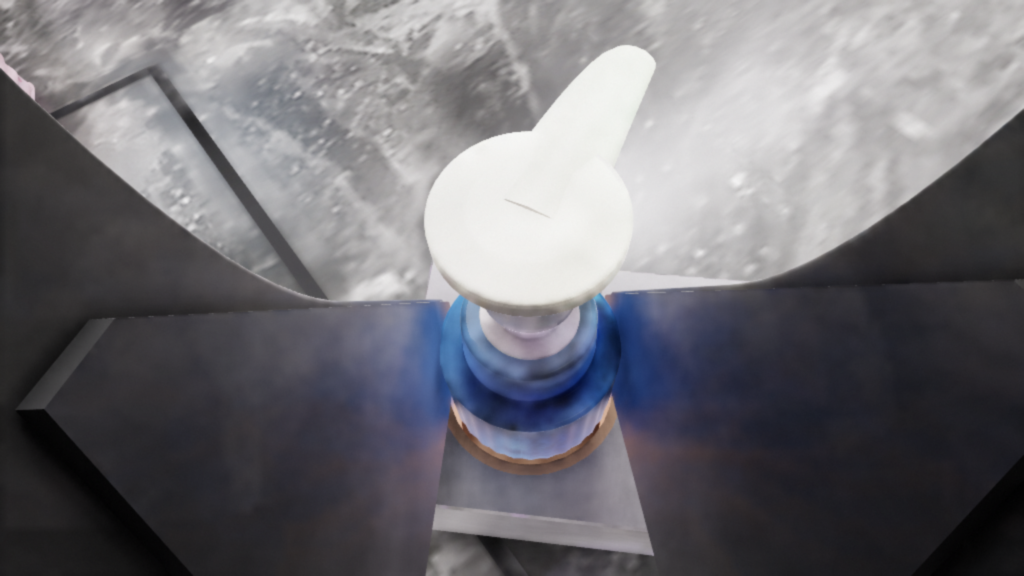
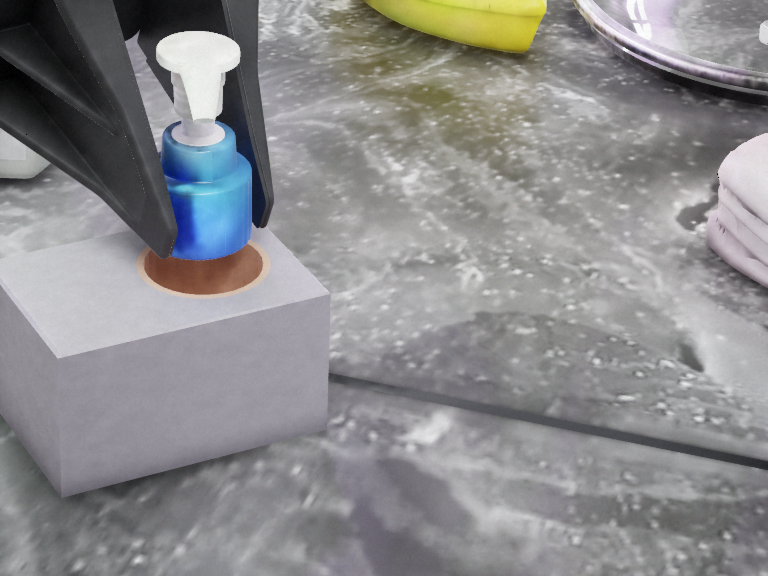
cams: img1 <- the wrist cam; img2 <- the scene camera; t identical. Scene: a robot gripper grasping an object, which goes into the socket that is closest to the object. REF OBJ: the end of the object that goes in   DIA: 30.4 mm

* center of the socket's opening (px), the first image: [530, 381]
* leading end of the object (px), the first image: [531, 381]
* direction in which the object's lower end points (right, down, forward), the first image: [0.03, 0.47, 0.88]
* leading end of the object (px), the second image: [198, 234]
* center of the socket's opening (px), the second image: [203, 263]
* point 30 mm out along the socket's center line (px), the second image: [203, 170]
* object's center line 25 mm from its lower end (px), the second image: [198, 156]
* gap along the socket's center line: 8 mm
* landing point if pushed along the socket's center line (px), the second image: [197, 259]
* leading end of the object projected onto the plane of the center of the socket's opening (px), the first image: [531, 394]
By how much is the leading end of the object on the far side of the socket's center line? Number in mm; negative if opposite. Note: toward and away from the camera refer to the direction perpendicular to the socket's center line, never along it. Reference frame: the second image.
2
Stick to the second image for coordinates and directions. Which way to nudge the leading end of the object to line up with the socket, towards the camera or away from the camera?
towards
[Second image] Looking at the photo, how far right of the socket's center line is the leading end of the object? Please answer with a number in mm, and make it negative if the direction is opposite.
-2
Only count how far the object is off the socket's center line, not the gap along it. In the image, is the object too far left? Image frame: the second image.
Yes
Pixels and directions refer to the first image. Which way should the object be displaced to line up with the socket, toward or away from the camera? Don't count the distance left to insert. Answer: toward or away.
away
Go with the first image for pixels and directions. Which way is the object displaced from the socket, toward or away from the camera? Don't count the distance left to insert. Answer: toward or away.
toward
